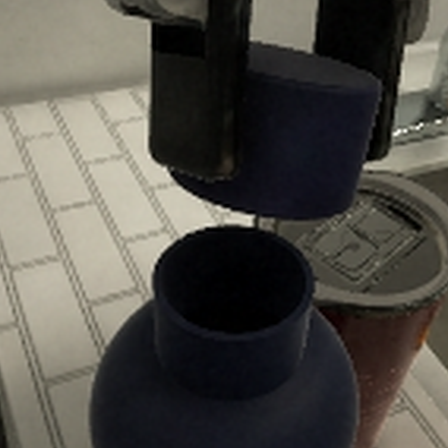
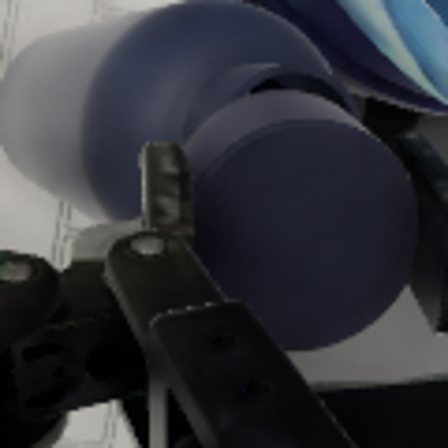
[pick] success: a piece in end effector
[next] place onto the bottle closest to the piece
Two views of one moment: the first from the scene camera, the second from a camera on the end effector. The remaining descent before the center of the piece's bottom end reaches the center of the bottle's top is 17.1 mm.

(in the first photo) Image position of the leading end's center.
(262, 182)
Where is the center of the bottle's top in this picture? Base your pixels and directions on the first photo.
(234, 277)
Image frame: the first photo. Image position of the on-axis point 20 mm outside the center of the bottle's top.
(238, 209)
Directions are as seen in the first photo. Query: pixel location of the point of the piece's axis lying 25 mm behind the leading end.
(282, 72)
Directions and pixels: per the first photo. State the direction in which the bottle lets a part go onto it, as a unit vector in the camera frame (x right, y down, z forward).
[-0.11, 0.75, 0.65]
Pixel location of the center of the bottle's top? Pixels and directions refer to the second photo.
(293, 147)
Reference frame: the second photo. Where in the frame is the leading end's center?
(277, 194)
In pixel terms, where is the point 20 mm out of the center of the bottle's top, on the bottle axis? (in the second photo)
(338, 154)
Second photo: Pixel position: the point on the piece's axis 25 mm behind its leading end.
(301, 237)
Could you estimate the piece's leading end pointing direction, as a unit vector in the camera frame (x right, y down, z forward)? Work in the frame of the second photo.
[-0.02, -0.19, 0.98]
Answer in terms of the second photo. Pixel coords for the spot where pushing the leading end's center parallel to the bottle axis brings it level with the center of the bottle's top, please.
(243, 185)
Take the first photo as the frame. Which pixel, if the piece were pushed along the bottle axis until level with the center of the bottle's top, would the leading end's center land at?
(257, 238)
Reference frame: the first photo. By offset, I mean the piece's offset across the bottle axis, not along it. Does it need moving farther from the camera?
No.
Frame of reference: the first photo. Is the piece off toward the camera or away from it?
away
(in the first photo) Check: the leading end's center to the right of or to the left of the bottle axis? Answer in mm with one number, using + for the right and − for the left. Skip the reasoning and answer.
4.6
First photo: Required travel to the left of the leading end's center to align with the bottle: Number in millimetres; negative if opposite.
4.6
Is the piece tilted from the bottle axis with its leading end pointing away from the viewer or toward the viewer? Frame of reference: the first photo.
toward
